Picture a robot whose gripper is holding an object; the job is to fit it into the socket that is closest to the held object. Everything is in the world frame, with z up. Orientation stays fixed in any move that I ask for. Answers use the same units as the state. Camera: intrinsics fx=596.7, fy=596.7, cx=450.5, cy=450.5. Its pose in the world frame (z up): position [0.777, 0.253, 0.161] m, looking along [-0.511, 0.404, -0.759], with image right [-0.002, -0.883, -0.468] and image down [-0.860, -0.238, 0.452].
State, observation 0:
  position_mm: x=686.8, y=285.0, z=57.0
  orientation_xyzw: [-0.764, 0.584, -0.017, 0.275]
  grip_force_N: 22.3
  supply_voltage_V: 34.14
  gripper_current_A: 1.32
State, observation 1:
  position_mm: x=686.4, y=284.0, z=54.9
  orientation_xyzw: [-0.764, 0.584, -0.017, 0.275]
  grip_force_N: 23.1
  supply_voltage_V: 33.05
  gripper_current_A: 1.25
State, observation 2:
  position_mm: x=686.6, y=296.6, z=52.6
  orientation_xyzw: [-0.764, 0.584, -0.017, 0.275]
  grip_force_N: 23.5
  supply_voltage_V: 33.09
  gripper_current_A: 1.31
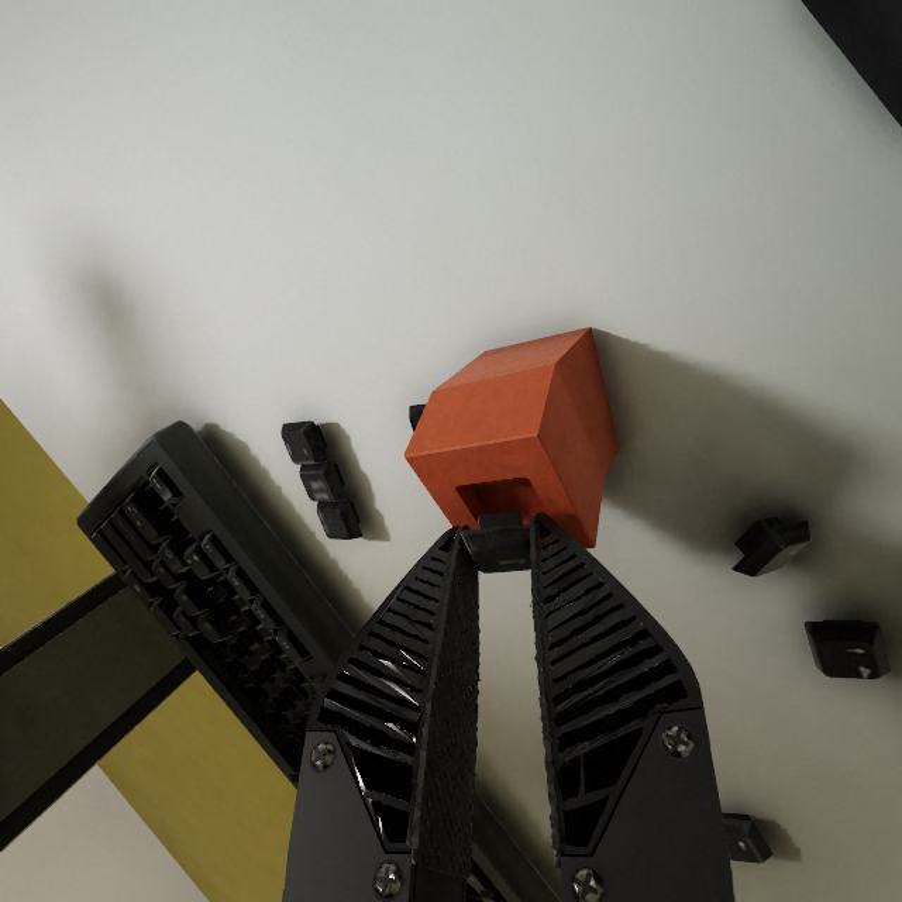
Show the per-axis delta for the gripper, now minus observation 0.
x=-0.2, y=11.6, z=-4.4

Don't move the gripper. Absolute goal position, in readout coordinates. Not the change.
x=686.6, y=296.6, z=52.6

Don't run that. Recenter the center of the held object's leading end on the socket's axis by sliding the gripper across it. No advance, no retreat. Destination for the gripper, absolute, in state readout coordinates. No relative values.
x=687.0, y=296.5, z=52.7
